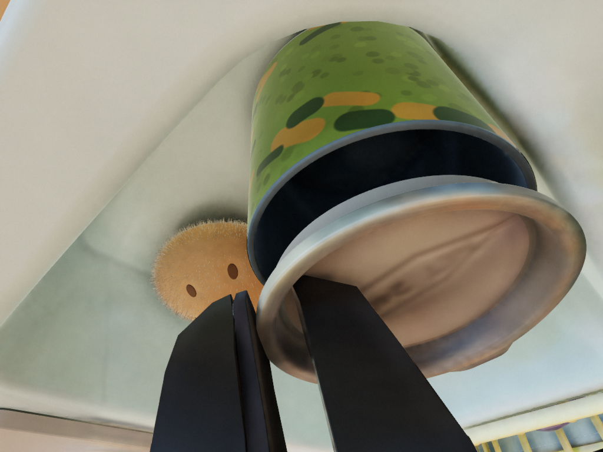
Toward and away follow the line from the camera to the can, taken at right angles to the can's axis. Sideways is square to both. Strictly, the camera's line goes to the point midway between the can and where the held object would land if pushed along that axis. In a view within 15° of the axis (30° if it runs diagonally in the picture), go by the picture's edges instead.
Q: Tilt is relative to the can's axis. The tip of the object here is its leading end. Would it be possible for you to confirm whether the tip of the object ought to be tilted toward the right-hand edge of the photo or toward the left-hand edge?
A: It ought to be tilted toward the right-hand edge.
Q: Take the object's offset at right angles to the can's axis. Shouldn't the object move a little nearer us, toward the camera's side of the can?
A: Yes
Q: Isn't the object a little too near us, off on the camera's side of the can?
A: No
